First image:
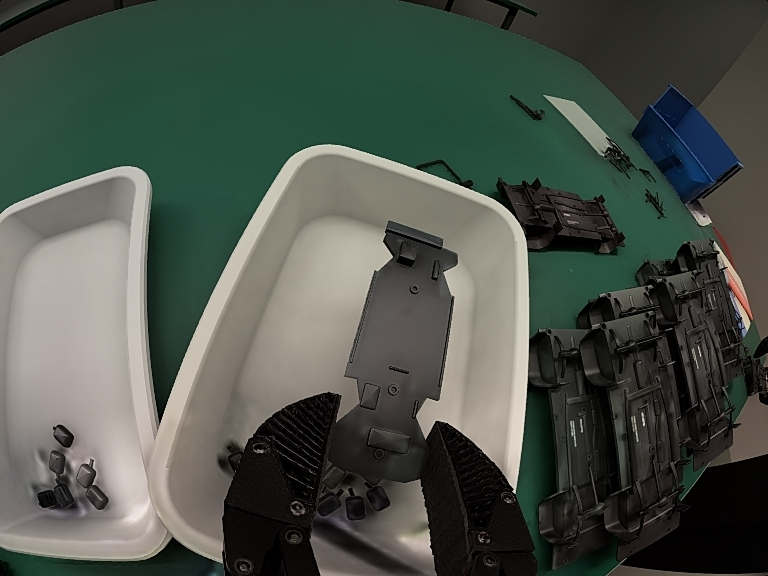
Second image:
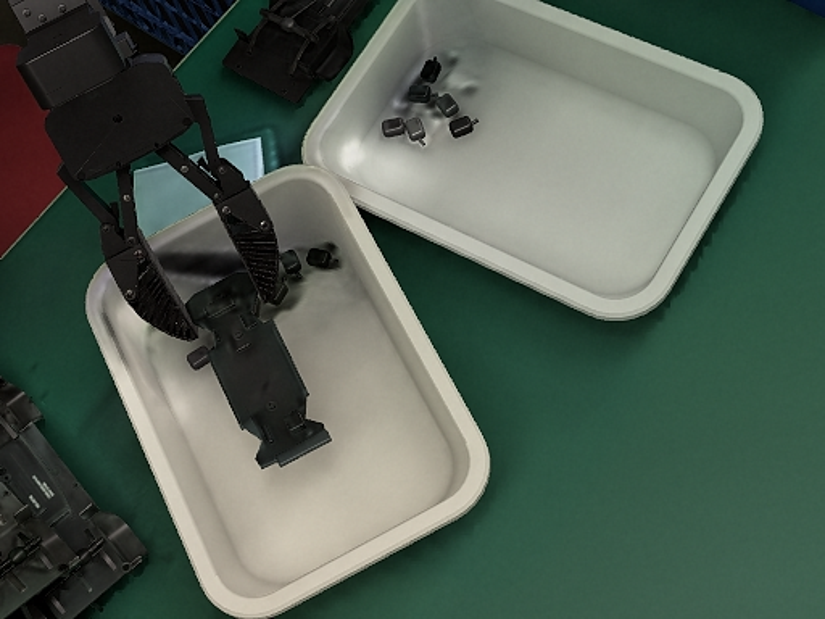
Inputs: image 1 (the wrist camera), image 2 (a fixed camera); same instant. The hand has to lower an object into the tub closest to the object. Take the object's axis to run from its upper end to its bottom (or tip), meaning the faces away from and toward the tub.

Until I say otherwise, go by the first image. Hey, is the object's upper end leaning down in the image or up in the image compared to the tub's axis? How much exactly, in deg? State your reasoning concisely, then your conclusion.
Bottom at [402, 341]
10 mm back along its center line: [408, 334]
If it were straight, that would be at [408, 334]
The difference has a component of 0.1 px down in the image
At about 2.02 px/mm, that's 0.1 / 2.02 = 0.0 mm
Its upper end leans asin(0.0 / 10) = 0° that way
Final answer: 0°
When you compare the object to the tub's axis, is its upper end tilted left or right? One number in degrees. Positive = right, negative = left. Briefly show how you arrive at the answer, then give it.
Bottom at [402, 341]
10 mm back along its center line: [408, 334]
If it were straight, that would be at [408, 334]
The difference has a component of 0.1 px left
At about 2.05 px/mm, that's 0.1 / 2.05 = 0.0 mm
Its upper end leans asin(0.0 / 10) = 0° that way
Final answer: 0
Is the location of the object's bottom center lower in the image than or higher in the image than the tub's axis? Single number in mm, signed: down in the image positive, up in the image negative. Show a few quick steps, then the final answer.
Bottom at [402, 341], tub at [382, 334]
Gap along the axis ≈ 8.9 mm
Pushed straight in, it lands at [397, 346]
Its miss has a component of 11.3 px down in the image
Scale that way ≈ 1.83 px/mm
Offset = 11.3 / 1.83 = 6.2 mm
Final answer: 6.2
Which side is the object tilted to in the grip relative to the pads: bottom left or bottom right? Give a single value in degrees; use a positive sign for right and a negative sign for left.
0
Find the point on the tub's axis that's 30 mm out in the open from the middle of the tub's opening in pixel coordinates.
[398, 311]
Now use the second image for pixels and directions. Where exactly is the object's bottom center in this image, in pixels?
[255, 369]
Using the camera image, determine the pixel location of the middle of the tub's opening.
[275, 374]
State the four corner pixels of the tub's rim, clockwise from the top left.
[88, 280], [313, 162], [486, 479], [232, 615]
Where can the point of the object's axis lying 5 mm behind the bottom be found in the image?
[253, 366]
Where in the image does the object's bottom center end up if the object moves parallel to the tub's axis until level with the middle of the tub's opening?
[259, 375]
